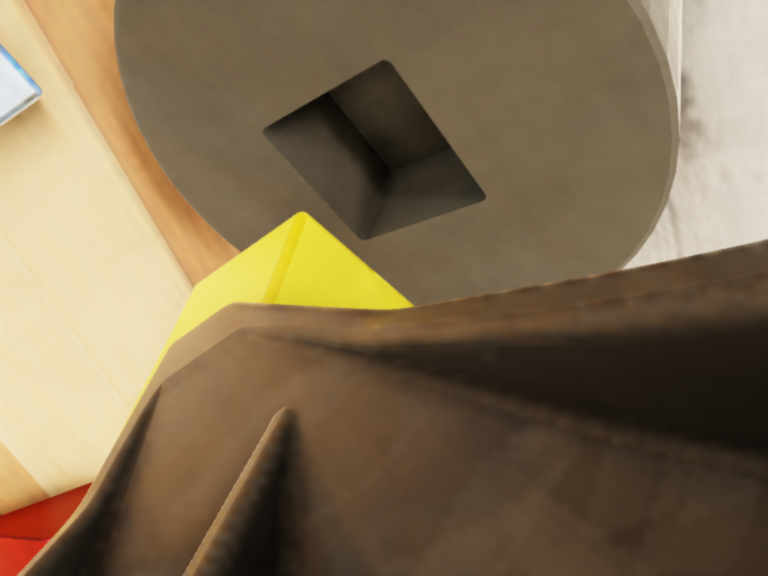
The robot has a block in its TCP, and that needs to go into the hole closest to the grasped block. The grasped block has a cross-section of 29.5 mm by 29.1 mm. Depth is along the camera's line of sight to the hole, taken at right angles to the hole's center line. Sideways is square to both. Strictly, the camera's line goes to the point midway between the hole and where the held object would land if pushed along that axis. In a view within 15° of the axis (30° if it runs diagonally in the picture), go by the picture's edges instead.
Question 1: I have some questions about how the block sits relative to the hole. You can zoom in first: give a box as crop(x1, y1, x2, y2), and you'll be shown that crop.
crop(210, 0, 660, 450)
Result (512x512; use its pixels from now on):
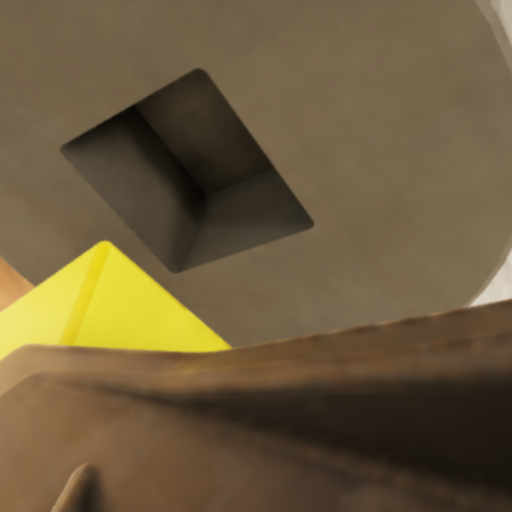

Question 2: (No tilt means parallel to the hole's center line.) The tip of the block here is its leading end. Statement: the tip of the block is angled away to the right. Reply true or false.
false

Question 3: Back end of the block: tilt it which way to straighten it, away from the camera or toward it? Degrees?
Away from the camera, 8°

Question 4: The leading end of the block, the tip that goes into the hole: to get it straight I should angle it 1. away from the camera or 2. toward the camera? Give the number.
2

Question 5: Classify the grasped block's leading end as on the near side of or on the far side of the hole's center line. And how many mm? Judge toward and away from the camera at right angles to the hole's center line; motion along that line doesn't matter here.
10.5 mm to the far side

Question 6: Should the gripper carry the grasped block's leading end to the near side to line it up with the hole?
yes

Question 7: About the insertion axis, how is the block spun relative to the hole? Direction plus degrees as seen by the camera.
CCW 6°

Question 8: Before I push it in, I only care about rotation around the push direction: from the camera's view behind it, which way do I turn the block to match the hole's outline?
Clockwise
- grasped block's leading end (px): [115, 341]
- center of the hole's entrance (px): [184, 187]
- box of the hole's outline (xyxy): [56, 65, 317, 274]
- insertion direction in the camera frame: [0.30, -0.76, 0.58]
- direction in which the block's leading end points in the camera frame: [0.16, -0.73, 0.67]

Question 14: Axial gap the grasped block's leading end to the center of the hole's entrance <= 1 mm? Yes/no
no
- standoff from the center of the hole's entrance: 24.7 mm
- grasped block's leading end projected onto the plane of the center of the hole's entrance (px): [168, 229]
